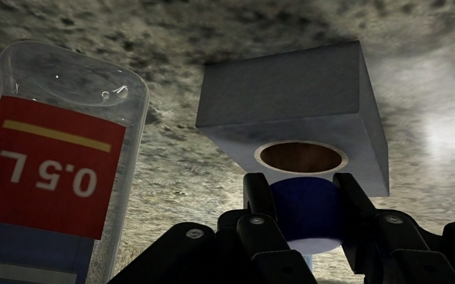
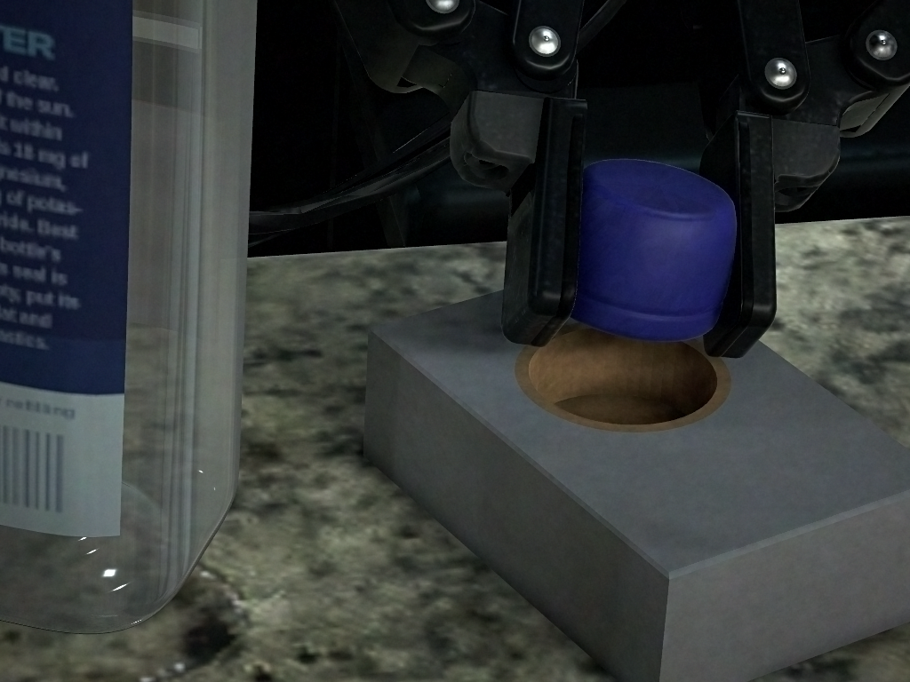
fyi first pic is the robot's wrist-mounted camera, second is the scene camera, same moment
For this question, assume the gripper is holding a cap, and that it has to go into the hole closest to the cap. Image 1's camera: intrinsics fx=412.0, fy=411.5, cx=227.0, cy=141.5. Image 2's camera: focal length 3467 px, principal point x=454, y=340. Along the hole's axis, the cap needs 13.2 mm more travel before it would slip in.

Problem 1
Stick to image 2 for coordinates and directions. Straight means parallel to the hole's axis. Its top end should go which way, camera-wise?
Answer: Toward the camera.
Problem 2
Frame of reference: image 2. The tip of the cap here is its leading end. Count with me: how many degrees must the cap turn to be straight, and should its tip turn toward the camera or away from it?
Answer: 6.9 degrees, away from the camera.
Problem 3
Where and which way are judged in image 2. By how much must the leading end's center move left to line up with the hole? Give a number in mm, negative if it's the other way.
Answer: 0.1
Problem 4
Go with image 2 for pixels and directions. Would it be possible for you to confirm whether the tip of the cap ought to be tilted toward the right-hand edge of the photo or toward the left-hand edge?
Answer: It ought to be tilted toward the right-hand edge.
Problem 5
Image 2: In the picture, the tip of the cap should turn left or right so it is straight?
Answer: right
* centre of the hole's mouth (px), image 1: x=300, y=158
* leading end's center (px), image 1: x=298, y=190
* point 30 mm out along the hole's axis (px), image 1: x=296, y=232
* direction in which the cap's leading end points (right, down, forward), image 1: [-0.02, -0.88, 0.47]
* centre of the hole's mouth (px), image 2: x=623, y=374
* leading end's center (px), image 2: x=629, y=309
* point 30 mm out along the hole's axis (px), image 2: x=636, y=222
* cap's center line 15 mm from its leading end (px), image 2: x=647, y=229
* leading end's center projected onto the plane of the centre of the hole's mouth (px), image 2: x=623, y=375
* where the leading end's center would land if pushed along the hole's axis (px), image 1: x=300, y=159
